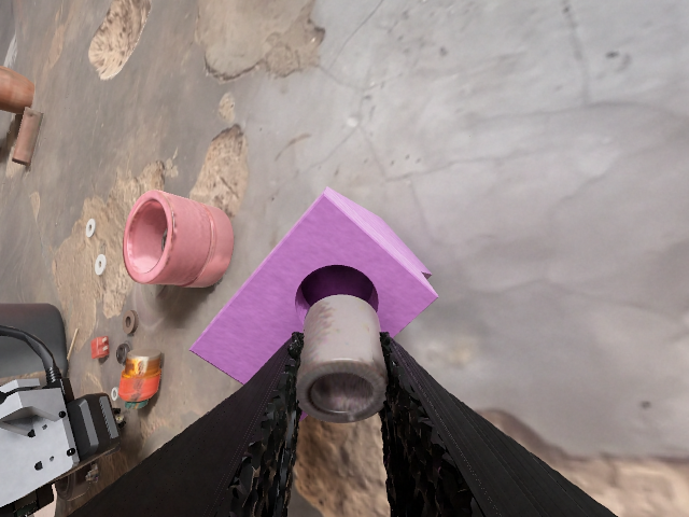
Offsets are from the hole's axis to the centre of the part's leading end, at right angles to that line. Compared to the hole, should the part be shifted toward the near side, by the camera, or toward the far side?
Toward the near side, 5.2 mm.

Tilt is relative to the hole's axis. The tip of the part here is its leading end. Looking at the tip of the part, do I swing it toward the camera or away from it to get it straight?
Away

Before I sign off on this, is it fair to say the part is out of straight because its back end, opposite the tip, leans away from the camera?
Yes

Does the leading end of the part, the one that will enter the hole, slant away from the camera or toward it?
toward

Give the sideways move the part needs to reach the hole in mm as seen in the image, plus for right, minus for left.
-1.7 mm
